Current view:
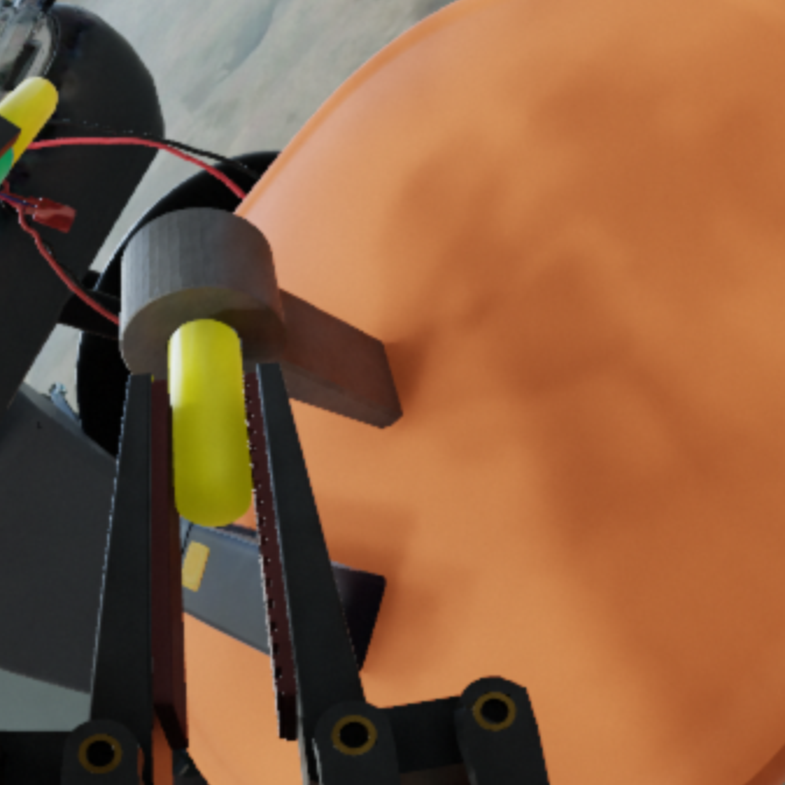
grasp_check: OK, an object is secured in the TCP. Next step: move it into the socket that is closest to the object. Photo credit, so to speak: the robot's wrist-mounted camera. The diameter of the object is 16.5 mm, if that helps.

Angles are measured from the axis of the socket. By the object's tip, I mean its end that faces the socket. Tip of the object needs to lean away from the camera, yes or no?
No

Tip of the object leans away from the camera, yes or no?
Yes

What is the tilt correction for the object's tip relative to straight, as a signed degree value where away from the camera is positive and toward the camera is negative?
-6°

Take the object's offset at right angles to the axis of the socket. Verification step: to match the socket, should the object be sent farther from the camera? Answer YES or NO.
YES
